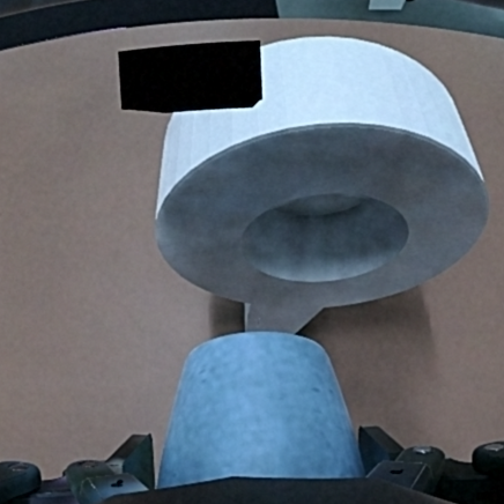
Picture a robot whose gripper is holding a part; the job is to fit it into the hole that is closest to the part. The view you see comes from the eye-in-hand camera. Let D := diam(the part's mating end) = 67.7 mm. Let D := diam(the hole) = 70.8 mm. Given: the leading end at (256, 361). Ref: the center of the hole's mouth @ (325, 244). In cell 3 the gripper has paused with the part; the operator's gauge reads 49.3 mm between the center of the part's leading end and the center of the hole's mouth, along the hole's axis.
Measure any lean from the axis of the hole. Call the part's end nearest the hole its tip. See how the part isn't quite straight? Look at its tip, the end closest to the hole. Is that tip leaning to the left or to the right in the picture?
Left
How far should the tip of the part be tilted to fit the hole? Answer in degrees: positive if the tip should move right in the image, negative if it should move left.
+2°
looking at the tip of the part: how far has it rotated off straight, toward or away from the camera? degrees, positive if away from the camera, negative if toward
+7°
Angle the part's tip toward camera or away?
toward
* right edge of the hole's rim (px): (407, 240)
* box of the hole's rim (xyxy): [240, 193, 408, 281]
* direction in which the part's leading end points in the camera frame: [-0.03, -0.85, 0.52]
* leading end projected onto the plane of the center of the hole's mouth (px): (253, 246)
